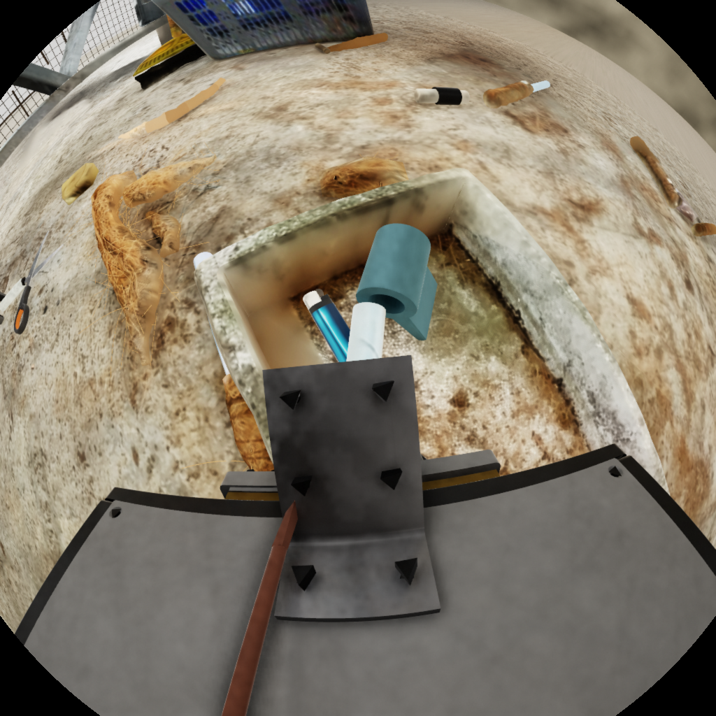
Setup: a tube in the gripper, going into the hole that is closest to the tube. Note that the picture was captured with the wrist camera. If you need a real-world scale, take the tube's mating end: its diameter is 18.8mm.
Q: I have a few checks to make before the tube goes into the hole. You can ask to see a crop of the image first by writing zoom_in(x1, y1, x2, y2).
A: zoom_in(300, 260, 430, 390)
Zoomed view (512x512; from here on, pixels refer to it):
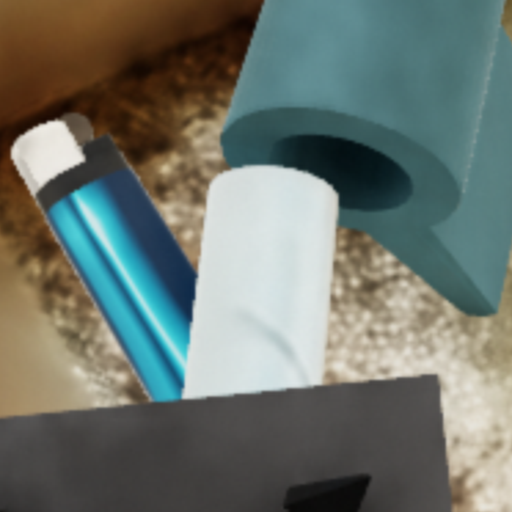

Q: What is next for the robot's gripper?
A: Swing the tube's tail end 10° left, pivoting on its leading end. Move the tube 8 mm right and 4 mm to the near side. Then guide it straight in.

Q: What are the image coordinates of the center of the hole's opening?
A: (339, 174)

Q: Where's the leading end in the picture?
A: (273, 193)

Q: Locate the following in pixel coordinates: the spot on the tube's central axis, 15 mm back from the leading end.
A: (264, 289)

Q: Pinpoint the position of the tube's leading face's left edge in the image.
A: (209, 185)

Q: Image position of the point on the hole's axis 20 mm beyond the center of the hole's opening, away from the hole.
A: (305, 299)

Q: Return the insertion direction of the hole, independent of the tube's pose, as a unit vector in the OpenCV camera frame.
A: [0.27, -0.92, 0.27]

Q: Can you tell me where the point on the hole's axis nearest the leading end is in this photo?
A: (332, 198)

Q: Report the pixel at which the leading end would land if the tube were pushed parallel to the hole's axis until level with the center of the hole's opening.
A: (280, 169)

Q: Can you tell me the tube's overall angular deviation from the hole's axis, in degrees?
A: 10°
